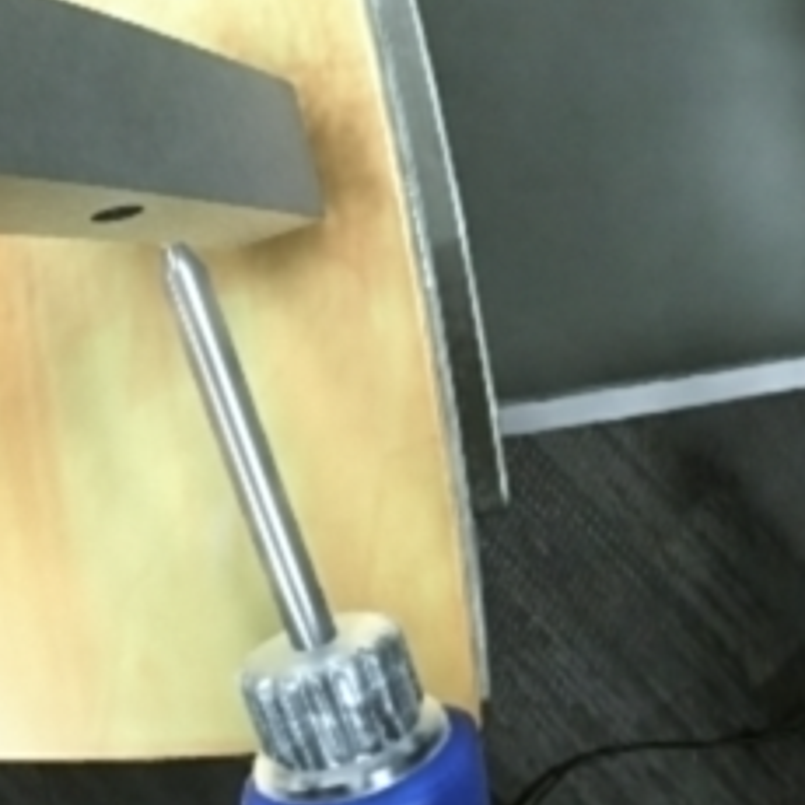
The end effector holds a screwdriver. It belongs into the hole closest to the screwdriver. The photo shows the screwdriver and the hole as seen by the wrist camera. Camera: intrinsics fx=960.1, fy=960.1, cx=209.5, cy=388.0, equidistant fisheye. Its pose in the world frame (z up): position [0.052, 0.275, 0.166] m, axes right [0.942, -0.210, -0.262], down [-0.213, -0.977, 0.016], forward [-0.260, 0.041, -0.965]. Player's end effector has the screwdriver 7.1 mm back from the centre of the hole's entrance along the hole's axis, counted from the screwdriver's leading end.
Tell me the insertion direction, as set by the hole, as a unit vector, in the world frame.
[0.00, 1.00, 0.00]
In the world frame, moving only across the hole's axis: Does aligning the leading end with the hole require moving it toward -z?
yes
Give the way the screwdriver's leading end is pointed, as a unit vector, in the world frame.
[-0.10, 0.99, 0.11]
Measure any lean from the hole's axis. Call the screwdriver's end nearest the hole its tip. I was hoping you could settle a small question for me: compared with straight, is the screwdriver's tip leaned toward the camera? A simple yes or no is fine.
Yes
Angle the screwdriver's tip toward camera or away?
away
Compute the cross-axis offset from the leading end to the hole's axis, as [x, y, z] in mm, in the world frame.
[-7.6, 0.0, -2.7]
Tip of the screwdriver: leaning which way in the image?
Left
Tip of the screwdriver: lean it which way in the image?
Right
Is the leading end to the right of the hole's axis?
yes
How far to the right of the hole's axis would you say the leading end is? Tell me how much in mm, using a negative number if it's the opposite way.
6.5
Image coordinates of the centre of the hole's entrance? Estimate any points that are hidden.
(117, 214)
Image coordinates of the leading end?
(172, 246)
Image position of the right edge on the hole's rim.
(143, 208)
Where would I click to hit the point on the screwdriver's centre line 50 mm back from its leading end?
(295, 595)
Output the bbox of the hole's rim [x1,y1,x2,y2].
[90, 205, 143, 222]
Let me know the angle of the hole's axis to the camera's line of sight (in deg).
76°
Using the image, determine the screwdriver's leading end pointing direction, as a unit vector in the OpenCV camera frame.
[-0.33, -0.94, -0.04]
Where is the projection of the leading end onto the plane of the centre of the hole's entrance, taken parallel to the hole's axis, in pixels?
(162, 196)
